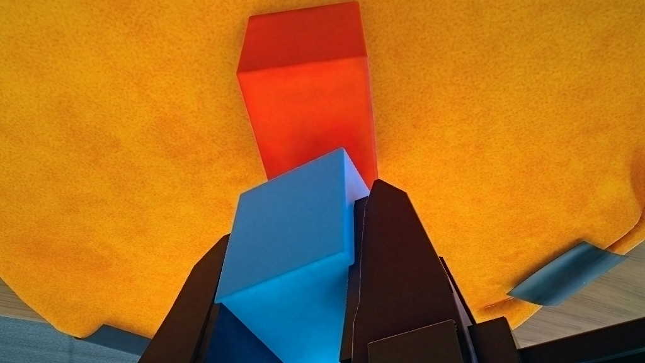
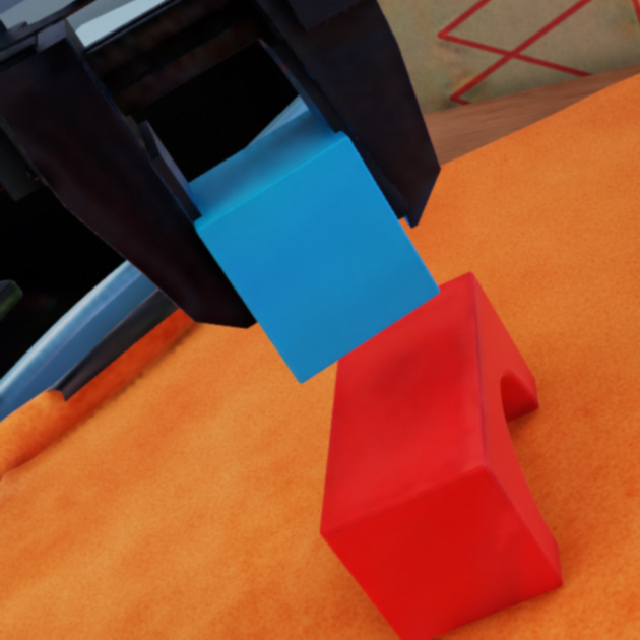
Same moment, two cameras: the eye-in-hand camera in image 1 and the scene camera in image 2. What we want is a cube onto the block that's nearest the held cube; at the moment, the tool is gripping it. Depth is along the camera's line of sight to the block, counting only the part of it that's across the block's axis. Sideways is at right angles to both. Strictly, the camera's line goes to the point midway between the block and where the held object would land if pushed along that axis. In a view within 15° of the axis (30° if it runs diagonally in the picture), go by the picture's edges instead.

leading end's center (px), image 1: [321, 217]
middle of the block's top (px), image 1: [320, 165]
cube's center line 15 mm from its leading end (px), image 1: [319, 266]
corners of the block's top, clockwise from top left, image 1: [234, 73], [368, 55], [383, 234], [285, 244]
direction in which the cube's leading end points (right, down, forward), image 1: [0.02, -0.62, 0.79]
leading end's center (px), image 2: [352, 310]
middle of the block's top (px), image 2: [402, 386]
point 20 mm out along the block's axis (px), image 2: [345, 300]
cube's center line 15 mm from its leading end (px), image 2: [306, 237]
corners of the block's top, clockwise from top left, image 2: [339, 328], [472, 268], [485, 463], [316, 533]
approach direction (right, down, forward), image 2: [0.43, 0.77, 0.47]
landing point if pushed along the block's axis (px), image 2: [403, 386]
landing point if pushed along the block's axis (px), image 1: [320, 165]
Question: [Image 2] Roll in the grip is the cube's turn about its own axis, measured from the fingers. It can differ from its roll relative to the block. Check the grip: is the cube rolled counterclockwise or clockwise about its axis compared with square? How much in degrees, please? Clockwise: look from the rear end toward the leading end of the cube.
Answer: 0°
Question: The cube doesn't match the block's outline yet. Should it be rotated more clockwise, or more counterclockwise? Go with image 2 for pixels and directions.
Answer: It should be rotated more clockwise.
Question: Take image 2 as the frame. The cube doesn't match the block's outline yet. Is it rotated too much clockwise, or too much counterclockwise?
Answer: It's rotated too much counterclockwise.
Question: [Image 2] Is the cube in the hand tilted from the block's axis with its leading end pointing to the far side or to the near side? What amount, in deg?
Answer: 5° to the near side
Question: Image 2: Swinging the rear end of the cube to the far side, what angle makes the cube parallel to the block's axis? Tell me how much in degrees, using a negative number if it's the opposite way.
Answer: -5
